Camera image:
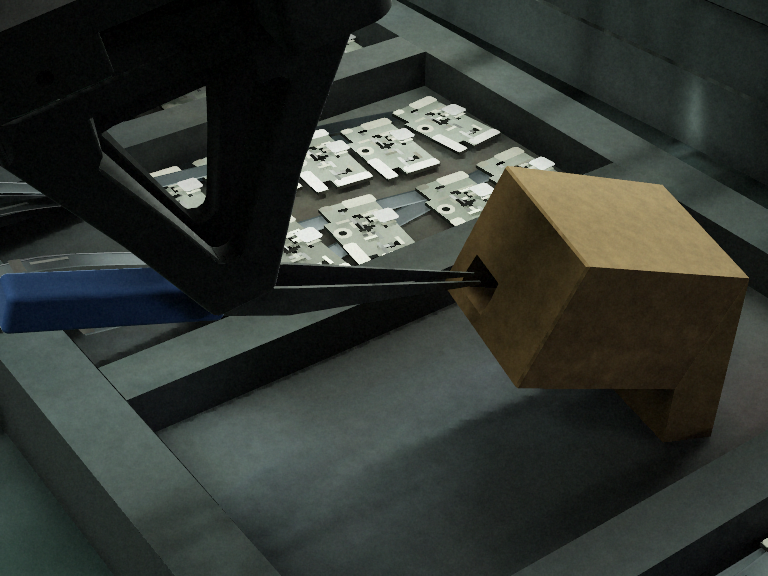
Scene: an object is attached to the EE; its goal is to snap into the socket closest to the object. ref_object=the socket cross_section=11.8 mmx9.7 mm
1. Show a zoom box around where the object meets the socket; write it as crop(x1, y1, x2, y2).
crop(400, 210, 590, 400)
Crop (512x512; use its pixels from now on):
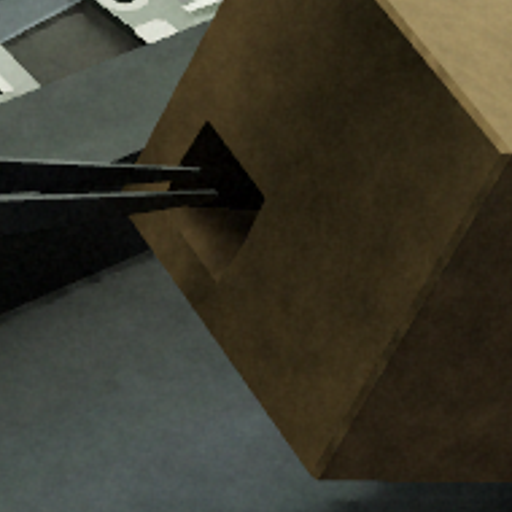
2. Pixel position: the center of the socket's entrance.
(212, 201)
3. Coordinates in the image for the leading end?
(207, 184)
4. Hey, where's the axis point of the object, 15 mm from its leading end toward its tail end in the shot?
(61, 192)
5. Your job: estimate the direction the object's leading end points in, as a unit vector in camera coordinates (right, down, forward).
[0.86, -0.05, 0.51]
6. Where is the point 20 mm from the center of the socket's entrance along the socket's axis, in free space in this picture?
(27, 190)
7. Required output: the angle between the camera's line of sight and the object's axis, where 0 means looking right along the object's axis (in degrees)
56°
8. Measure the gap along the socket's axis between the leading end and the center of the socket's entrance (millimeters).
1.1 mm
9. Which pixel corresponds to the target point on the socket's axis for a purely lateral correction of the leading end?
(202, 200)
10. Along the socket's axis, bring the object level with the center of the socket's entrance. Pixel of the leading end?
(217, 185)
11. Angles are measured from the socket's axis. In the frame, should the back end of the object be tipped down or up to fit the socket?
up
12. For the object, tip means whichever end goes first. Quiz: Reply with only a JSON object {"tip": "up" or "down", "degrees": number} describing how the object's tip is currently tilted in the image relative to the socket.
{"tip": "up", "degrees": 5}
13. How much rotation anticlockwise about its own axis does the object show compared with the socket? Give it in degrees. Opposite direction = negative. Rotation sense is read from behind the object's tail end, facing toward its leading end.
-1
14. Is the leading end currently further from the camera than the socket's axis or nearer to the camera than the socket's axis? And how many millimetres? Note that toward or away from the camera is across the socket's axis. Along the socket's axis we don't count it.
nearer, 0.6 mm
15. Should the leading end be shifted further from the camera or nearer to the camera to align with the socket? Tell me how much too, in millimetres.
further, 0.6 mm
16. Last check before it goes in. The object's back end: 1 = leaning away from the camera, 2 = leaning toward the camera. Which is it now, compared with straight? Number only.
1
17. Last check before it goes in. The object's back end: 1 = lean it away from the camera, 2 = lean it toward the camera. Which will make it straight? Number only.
2
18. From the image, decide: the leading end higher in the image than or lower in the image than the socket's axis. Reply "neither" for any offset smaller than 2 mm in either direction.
neither
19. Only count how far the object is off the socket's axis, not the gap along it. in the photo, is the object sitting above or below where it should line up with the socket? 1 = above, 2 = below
1
